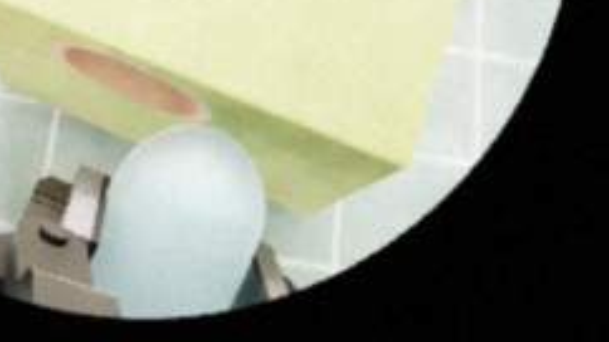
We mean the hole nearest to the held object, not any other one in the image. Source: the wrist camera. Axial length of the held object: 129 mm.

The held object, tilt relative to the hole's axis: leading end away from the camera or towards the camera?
Towards

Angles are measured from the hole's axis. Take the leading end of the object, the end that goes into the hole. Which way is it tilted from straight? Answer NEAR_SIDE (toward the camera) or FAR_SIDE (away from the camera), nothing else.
NEAR_SIDE

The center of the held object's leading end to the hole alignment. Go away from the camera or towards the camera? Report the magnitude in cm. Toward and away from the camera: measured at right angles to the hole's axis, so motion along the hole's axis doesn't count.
Hard to tell from this view: probably between 0.7 cm away and 1.8 cm away. I'd look again from closer, or from another side.

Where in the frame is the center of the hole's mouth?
x=130, y=83

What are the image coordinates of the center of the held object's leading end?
x=220, y=131

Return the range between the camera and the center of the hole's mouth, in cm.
17.1 cm

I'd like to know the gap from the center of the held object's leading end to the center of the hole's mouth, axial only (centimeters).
0.4 cm

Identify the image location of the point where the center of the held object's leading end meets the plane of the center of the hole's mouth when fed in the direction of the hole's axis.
x=228, y=112

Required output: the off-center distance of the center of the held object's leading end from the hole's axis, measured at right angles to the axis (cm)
2.4 cm
